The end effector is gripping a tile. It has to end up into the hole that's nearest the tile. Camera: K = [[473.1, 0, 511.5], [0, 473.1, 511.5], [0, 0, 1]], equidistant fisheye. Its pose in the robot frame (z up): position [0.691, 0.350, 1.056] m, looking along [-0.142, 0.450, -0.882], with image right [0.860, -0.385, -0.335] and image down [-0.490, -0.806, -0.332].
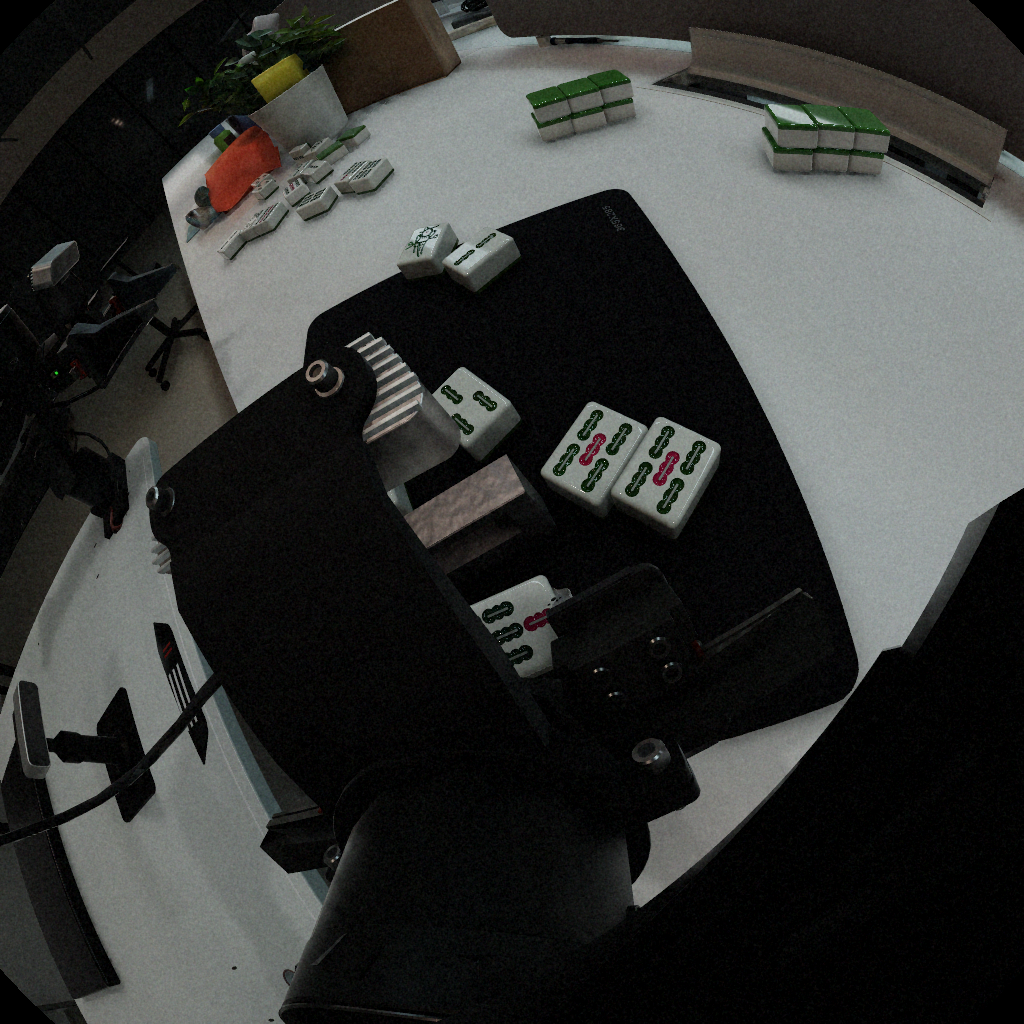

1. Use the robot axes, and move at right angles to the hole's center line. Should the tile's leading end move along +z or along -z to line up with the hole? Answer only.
-z

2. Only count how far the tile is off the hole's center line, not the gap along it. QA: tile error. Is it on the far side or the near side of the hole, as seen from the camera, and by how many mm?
Near side, 5.5 mm

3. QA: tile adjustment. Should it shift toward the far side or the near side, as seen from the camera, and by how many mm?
Far side, 5.5 mm

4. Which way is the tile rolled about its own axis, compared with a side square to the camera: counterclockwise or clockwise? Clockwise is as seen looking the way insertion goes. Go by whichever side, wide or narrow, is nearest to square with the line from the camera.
counterclockwise

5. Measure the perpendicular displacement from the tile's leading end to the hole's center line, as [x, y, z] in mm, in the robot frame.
[-2.1, 0.0, -5.1]

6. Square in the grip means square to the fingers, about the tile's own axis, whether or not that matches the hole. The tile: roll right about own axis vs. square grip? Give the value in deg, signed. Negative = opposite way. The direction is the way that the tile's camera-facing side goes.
12

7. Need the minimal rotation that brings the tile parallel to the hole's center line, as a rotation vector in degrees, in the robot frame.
[-1, 0, 0]

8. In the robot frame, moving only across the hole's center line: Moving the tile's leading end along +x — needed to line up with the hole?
no

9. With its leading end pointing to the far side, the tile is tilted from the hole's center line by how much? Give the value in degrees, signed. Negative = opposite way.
-1

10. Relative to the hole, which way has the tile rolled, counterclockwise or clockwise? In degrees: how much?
13 degrees clockwise

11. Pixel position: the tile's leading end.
(495,601)

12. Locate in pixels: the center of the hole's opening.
(470,547)

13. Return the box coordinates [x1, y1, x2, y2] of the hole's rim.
[414, 512, 524, 577]

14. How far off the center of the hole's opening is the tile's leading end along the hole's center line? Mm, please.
28.5 mm

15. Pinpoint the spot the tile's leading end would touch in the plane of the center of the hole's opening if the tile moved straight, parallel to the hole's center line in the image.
(469,542)

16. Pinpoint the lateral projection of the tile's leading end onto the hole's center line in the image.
(495,606)
